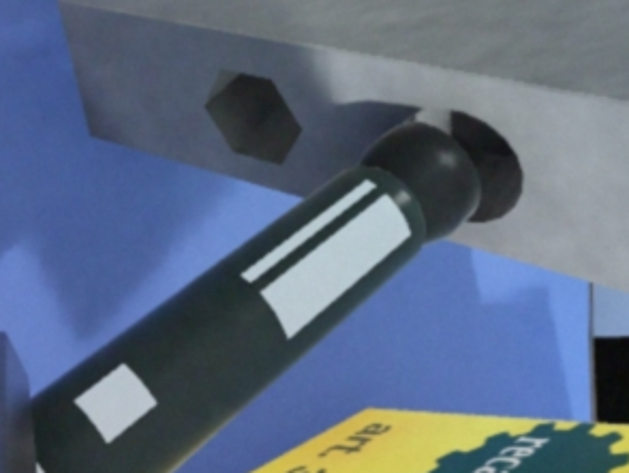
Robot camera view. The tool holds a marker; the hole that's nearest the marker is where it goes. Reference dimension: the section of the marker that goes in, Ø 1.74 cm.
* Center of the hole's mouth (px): [455, 167]
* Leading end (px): [436, 167]
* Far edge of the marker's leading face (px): [417, 197]
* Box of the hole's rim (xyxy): [392, 109, 523, 222]
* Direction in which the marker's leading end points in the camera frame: [0.71, -0.39, 0.58]
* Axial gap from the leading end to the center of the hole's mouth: 4 mm
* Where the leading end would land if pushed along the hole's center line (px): [445, 155]
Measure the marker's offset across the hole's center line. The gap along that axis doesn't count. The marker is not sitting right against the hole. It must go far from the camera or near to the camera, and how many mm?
Far from the camera, by 1 mm.
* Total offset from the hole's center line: 2 mm
